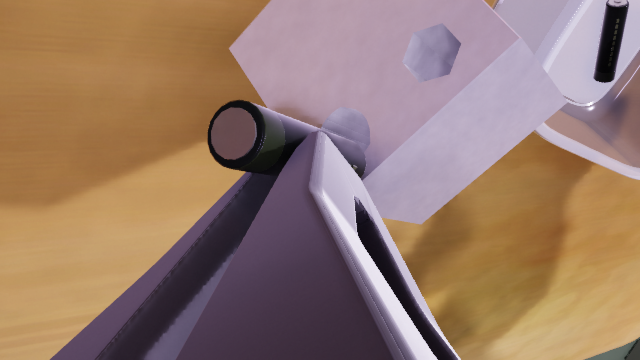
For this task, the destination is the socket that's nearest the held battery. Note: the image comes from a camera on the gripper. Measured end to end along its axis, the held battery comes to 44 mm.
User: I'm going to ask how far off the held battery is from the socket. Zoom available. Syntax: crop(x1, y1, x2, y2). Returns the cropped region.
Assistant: crop(180, 30, 430, 280)
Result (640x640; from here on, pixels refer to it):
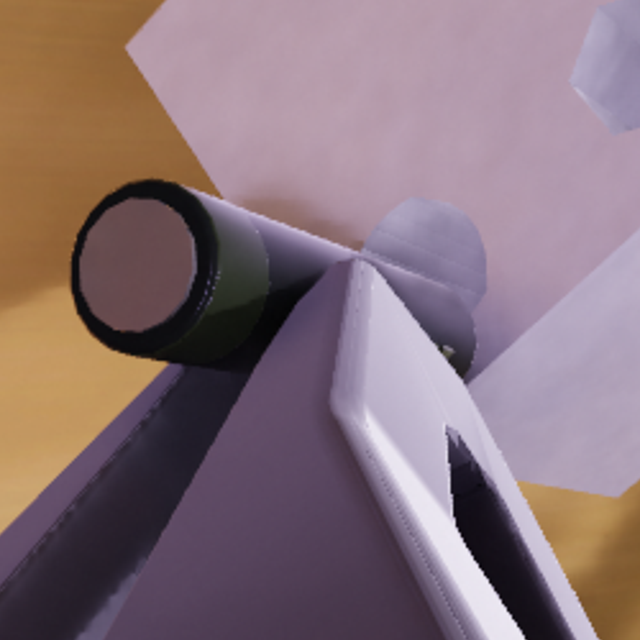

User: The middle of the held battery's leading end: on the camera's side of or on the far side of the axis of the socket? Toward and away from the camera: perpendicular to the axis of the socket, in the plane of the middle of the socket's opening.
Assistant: Camera's side

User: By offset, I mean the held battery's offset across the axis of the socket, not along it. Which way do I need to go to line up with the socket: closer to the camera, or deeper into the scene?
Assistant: Deeper into the scene.

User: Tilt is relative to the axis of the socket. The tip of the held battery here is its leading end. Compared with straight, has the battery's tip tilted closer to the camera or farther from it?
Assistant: Farther from the camera.

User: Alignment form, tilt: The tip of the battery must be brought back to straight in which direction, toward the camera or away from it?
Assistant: The tip must be brought back 8° toward the camera.

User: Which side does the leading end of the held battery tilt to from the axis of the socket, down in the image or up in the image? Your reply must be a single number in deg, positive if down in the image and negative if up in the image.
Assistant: 0
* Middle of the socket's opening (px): [420, 272]
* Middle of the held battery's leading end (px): [426, 344]
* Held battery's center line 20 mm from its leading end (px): [320, 315]
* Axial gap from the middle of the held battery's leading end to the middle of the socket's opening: 1.6 mm
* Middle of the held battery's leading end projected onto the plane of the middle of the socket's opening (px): [435, 346]
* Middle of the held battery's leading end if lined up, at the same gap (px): [410, 268]
